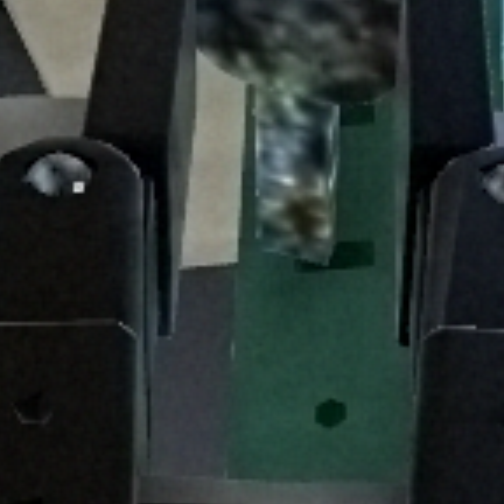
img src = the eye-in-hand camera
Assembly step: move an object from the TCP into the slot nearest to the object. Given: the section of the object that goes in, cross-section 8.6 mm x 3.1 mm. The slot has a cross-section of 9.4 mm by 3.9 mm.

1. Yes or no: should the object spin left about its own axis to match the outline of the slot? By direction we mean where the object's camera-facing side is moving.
no
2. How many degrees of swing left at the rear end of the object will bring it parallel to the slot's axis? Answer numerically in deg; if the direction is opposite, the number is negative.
11
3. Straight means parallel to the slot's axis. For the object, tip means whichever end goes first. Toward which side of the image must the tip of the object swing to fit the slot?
Right
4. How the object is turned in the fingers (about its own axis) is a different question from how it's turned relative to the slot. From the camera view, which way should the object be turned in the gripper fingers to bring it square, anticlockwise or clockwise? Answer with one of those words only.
anticlockwise
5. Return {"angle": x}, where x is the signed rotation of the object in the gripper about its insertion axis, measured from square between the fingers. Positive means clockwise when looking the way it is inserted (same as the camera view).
{"angle": 14}
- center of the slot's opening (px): (333, 256)
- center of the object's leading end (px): (296, 247)
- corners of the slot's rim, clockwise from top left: (294, 245), (373, 239), (373, 266), (293, 273)
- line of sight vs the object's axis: 35°
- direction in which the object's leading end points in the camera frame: [-0.03, 0.54, 0.84]
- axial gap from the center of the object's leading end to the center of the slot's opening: 2.7 mm
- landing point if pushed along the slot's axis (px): (300, 260)
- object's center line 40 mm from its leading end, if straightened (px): (222, 14)
